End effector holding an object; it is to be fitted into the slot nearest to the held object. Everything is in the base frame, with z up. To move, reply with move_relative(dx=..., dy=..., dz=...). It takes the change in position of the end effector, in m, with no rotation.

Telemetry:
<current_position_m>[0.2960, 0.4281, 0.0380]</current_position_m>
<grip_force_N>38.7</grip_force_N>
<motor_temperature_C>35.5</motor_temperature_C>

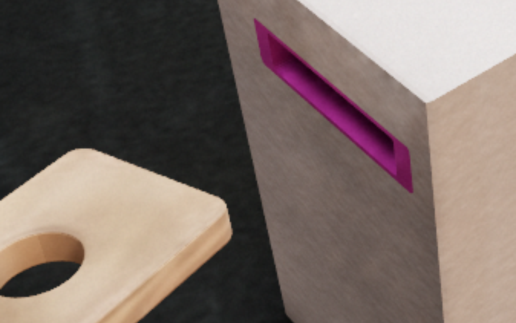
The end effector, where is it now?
[0.2960, 0.4281, 0.0380]
